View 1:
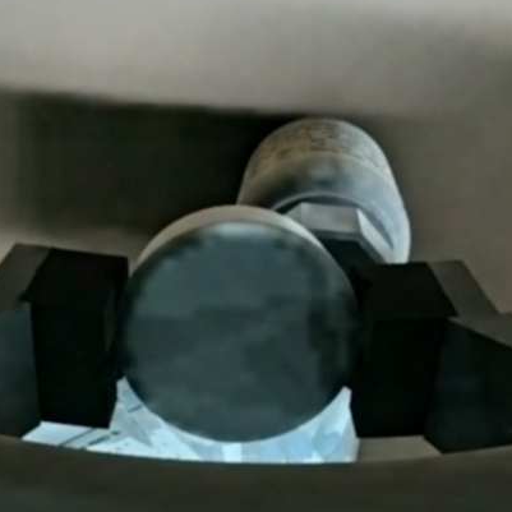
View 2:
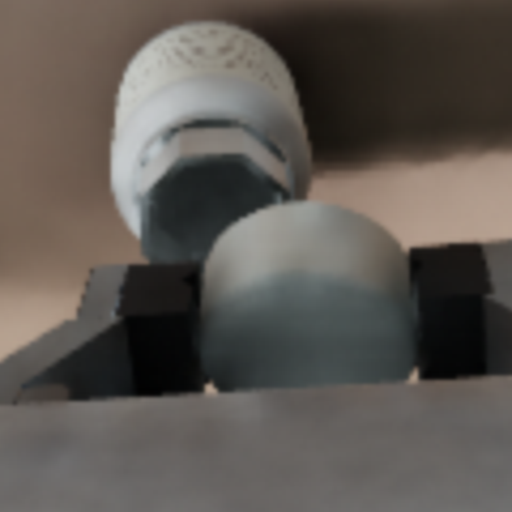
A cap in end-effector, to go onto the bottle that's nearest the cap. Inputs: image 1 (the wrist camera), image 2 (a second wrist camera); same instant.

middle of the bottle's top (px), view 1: (321, 293)
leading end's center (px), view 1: (234, 307)
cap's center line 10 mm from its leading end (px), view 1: (237, 330)
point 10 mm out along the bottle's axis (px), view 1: (322, 326)
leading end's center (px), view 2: (308, 281)
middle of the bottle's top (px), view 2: (215, 224)
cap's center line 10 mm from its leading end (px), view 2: (307, 332)
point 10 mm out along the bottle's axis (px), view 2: (217, 254)
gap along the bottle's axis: 13 mm
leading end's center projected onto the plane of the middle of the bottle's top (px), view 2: (299, 239)
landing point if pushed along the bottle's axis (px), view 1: (243, 266)
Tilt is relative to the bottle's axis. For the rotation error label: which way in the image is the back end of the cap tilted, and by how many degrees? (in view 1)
Right, 7°
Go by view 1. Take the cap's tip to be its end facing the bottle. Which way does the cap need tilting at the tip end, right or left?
Right
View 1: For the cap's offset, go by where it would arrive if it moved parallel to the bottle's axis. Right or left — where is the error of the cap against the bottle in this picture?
Left
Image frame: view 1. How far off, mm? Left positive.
12 mm
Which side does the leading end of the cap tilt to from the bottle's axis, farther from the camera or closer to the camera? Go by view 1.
farther
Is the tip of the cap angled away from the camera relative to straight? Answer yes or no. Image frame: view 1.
yes
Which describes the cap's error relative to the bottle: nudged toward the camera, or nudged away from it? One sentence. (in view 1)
It's nudged toward the camera.
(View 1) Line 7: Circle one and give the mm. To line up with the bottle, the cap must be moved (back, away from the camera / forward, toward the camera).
Back, away from the camera, 4 mm
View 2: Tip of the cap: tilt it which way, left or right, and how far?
8° to the left
